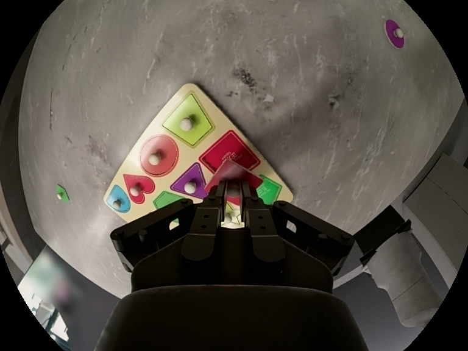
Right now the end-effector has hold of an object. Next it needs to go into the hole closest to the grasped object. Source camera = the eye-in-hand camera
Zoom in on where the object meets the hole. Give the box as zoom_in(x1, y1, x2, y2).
zoom_in(170, 100, 310, 240)
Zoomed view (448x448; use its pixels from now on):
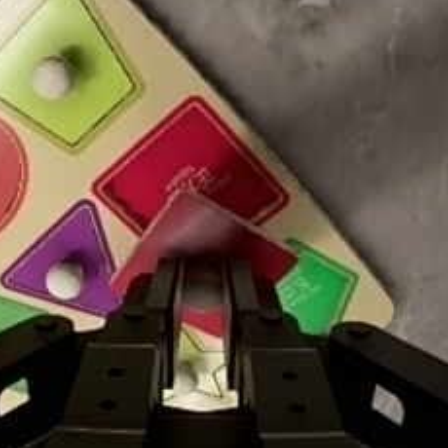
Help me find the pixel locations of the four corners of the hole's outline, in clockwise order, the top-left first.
(97, 188), (195, 102), (283, 199), (186, 273)
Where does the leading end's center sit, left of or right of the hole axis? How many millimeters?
right, 5 mm
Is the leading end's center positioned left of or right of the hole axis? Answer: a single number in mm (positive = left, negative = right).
-5
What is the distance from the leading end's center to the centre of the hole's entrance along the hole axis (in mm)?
23 mm
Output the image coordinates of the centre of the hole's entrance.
(190, 193)
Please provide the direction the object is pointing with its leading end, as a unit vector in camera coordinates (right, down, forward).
[0.01, -0.61, 0.79]
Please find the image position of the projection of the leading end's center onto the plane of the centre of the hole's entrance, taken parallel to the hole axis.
(203, 231)
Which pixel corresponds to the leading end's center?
(203, 267)
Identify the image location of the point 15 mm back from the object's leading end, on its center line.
(202, 301)
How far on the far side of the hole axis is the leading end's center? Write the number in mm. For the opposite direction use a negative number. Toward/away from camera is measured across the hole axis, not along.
14
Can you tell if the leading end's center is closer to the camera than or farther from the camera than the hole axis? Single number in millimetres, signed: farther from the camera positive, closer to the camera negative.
14
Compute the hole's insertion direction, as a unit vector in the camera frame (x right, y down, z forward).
[0.01, -0.48, 0.88]
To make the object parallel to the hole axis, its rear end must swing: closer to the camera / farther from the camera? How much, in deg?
closer, 9°
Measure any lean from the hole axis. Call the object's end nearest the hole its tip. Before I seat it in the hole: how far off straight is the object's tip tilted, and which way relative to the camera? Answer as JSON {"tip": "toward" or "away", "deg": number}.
{"tip": "toward", "deg": 9}
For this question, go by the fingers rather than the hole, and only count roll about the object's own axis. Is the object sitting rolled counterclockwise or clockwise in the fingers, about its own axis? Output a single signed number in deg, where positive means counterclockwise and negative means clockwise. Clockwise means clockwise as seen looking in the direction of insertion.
-32
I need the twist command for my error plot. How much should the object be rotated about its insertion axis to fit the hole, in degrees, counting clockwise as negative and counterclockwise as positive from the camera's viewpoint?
-15°
